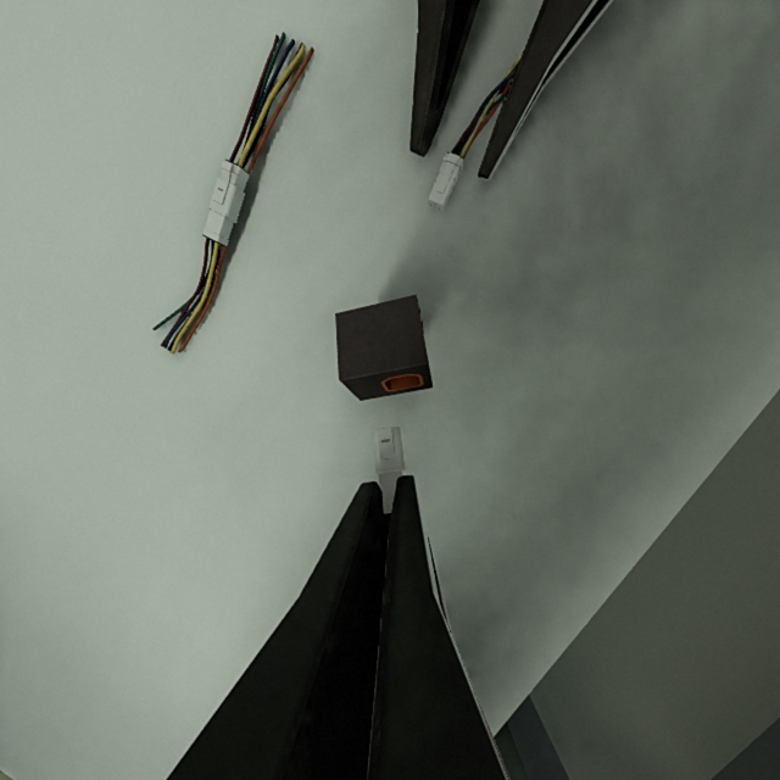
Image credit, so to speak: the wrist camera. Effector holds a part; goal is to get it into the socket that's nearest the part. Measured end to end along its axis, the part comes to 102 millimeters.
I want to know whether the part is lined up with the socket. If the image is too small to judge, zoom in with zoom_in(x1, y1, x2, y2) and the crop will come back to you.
zoom_in(300, 320, 480, 500)
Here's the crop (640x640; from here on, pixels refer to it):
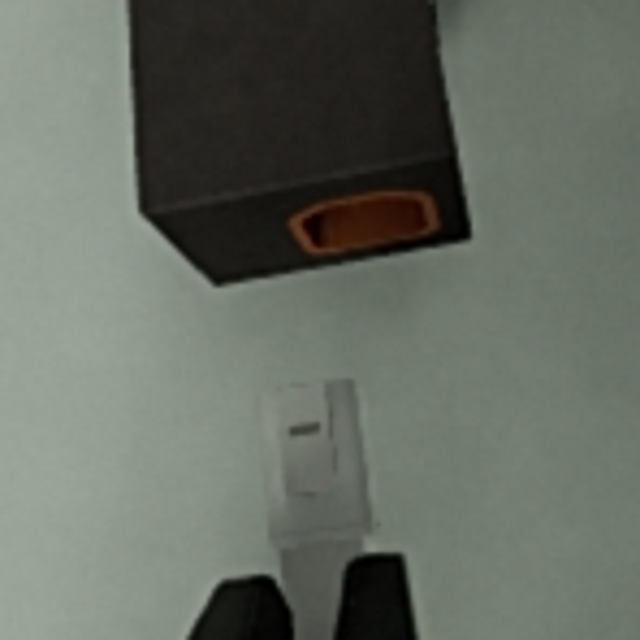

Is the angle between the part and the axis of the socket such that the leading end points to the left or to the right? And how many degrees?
0°

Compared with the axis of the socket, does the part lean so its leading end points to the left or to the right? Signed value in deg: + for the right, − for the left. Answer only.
0

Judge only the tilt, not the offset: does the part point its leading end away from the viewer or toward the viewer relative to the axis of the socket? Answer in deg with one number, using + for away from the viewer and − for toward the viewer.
-1

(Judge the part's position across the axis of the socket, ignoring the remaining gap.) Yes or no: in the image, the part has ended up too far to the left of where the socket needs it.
Yes

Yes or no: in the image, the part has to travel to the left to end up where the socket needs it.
No

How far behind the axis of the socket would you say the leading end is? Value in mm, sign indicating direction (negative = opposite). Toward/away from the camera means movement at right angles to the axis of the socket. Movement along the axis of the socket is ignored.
+6

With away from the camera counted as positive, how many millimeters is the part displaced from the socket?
6 mm

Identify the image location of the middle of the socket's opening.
x=365, y=224

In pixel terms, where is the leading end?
x=310, y=392

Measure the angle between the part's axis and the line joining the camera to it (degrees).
78

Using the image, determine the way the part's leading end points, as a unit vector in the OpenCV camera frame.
[-0.11, -0.93, 0.34]

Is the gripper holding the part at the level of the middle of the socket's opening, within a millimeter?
no

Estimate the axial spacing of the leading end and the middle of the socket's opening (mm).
14

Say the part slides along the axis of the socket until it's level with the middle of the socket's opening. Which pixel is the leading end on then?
x=295, y=255
